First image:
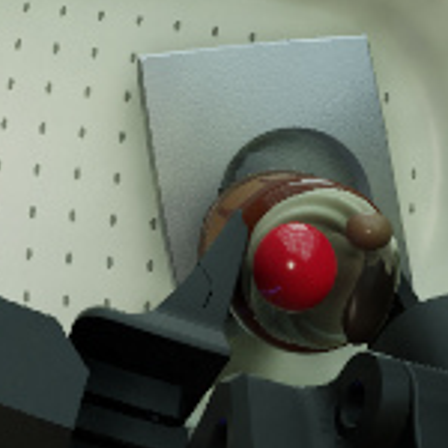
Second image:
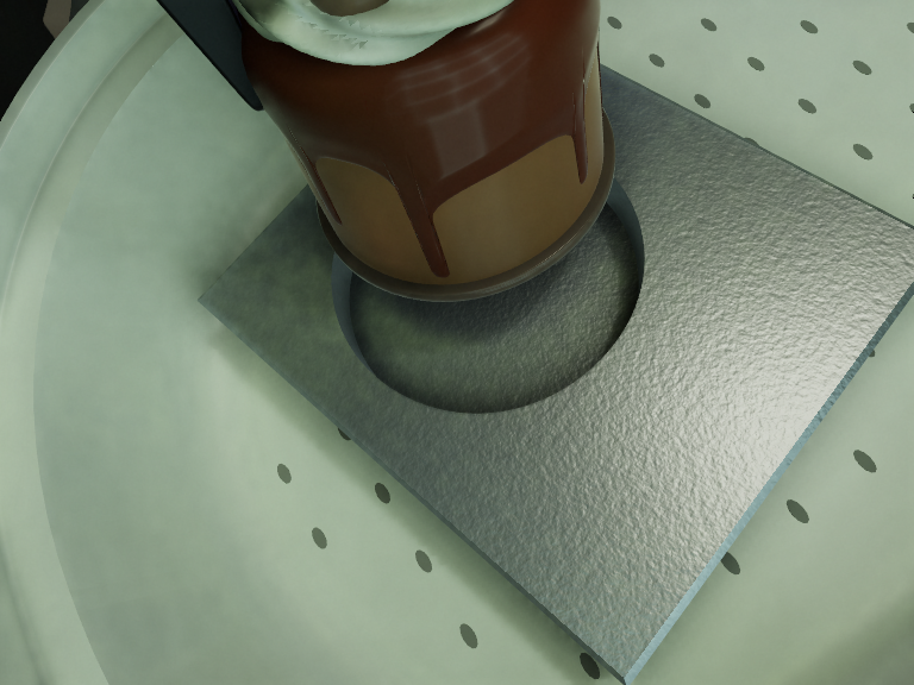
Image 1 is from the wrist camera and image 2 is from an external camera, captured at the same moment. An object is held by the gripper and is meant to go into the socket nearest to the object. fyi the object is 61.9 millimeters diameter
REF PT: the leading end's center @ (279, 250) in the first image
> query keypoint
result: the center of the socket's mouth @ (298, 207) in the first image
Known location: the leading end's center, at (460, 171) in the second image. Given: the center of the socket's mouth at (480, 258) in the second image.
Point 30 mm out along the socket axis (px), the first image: (326, 203)
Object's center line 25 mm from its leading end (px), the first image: (298, 259)
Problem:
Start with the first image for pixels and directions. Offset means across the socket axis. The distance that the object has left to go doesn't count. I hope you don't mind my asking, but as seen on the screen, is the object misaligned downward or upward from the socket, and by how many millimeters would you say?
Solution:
Downward, 16 mm
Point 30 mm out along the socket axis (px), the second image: (455, 173)
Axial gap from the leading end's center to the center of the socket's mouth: 4 mm
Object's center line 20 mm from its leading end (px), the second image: (439, 99)
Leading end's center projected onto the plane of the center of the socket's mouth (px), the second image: (463, 181)
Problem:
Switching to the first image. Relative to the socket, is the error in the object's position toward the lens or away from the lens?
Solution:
Toward the lens
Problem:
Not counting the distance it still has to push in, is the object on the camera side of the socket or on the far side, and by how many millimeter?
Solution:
On the camera side, 9 mm.
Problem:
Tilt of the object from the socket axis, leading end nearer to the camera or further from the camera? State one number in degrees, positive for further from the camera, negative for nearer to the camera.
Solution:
+2
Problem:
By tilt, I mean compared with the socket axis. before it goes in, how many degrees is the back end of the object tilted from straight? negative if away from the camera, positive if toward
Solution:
+2°
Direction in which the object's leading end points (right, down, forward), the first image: [-0.30, -0.02, 0.95]
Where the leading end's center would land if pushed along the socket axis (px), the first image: (277, 250)
